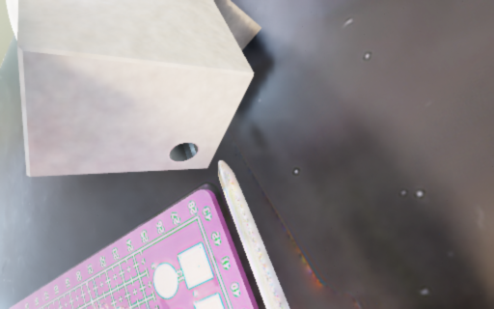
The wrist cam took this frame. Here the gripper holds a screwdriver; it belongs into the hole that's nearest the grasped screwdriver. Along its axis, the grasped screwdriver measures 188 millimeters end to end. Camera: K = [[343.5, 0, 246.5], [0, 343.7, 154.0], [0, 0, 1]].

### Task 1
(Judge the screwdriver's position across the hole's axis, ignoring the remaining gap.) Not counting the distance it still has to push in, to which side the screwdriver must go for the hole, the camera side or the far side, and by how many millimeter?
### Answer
To the far side, 0.9 mm.
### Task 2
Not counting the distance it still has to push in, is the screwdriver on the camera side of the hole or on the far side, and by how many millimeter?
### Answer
On the camera side, 0.9 mm.
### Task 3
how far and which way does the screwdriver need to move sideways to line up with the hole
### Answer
7.9 mm left
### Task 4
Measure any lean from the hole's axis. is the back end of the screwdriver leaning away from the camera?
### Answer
yes
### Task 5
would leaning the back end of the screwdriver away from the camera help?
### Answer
no
